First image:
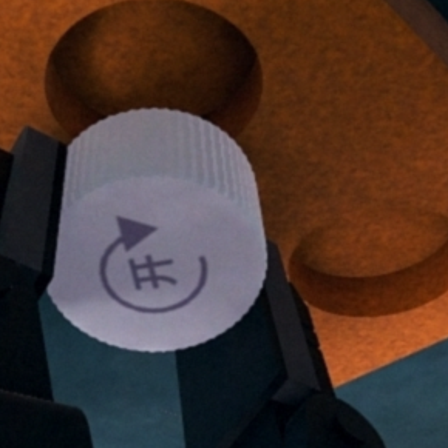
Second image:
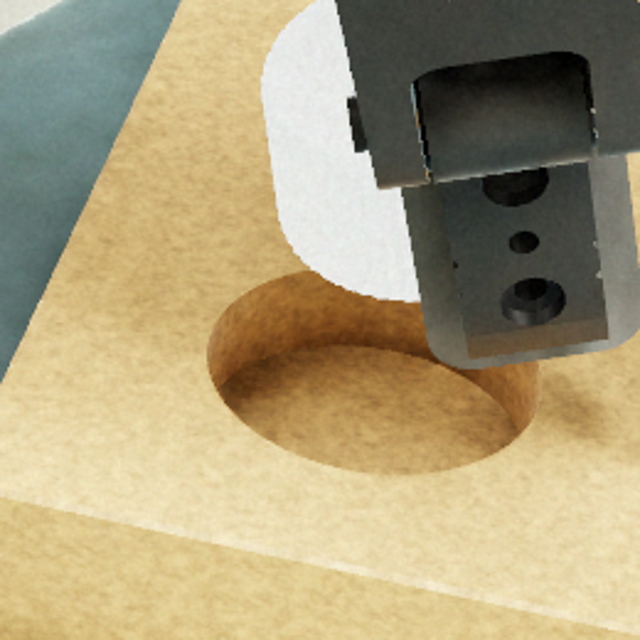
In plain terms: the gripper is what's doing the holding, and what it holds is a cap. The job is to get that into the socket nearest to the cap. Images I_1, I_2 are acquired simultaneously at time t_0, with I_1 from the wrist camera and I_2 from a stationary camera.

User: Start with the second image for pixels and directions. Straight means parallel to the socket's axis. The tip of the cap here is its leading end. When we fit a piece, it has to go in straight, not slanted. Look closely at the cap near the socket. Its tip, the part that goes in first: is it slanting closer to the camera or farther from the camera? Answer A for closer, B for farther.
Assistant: B
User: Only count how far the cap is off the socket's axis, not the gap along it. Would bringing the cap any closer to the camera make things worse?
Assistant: No
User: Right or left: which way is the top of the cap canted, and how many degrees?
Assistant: Left, 11 degrees
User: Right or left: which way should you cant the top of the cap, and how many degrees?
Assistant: Right, 11 degrees
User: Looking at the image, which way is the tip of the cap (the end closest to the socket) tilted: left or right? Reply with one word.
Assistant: right
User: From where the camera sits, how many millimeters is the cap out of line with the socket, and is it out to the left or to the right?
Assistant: 3.0 mm, to the right
